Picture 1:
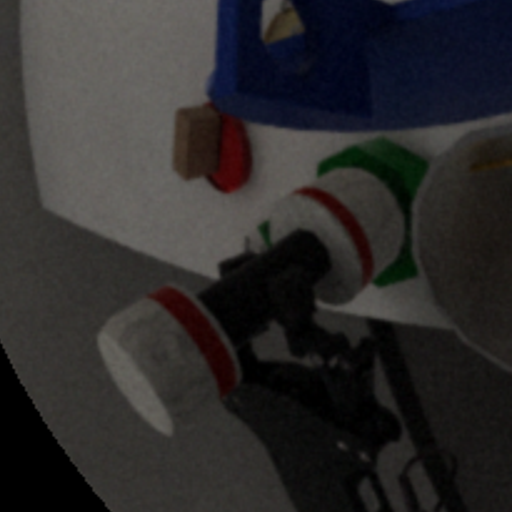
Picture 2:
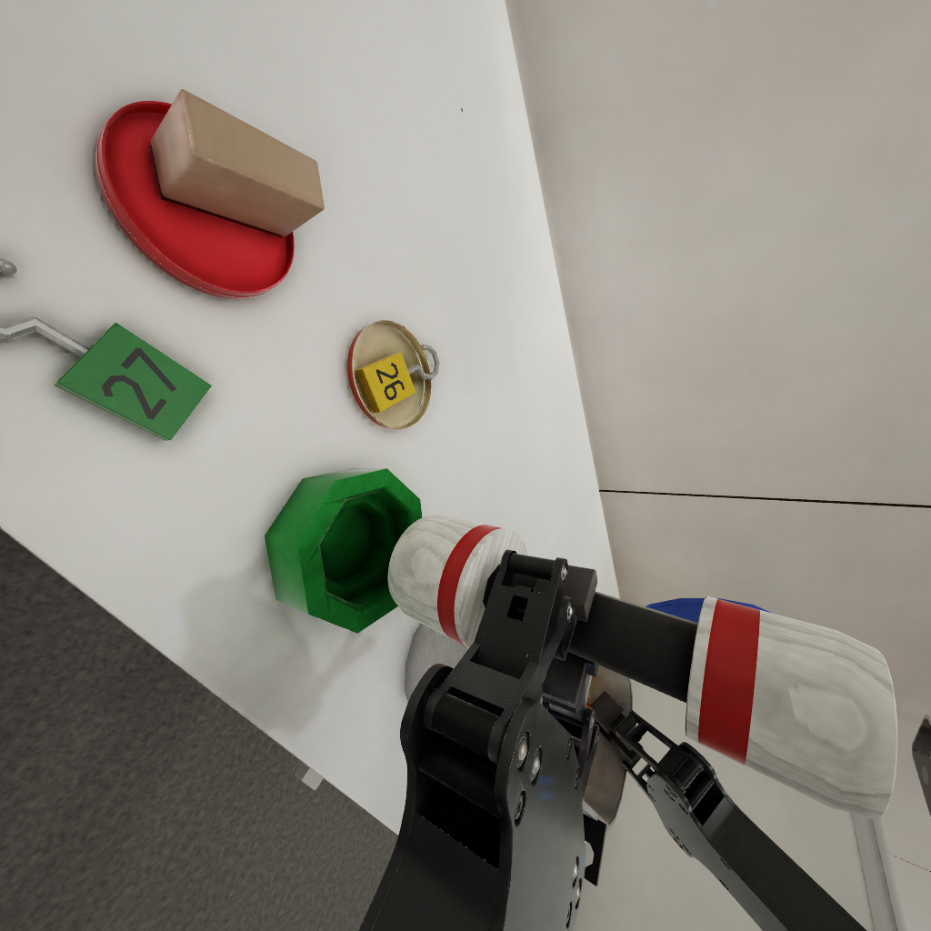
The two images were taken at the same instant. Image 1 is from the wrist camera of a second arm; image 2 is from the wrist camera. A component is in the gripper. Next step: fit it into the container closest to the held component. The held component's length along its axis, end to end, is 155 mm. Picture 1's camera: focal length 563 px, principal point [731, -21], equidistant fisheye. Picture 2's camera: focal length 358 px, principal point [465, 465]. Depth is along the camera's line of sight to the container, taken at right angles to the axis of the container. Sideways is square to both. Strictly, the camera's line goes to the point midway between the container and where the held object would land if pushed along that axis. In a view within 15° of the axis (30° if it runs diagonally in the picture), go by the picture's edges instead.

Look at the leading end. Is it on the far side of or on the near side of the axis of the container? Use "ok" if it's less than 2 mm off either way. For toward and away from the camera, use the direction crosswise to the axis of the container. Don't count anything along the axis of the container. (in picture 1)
Near side
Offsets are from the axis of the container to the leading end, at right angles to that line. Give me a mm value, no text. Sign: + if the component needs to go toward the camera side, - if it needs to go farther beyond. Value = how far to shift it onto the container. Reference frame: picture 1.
-20
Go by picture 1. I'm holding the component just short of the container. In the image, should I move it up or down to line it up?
down
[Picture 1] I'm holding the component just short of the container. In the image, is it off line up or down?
up
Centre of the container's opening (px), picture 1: [364, 219]
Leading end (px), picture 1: [364, 213]
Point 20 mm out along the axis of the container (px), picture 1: [343, 230]
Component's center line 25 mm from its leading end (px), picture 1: [337, 234]
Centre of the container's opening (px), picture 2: [373, 547]
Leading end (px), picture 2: [425, 562]
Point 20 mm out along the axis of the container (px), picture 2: [401, 553]
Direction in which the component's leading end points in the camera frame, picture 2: [-0.77, -0.09, 0.63]
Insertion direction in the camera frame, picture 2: [-0.81, -0.01, 0.58]
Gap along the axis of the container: 19 mm
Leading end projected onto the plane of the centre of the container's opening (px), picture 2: [399, 556]
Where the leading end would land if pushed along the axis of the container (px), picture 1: [385, 203]
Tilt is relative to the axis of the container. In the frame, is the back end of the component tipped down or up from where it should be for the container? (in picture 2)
down
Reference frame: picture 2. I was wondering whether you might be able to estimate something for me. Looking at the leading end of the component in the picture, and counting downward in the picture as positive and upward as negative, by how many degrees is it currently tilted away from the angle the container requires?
-5°
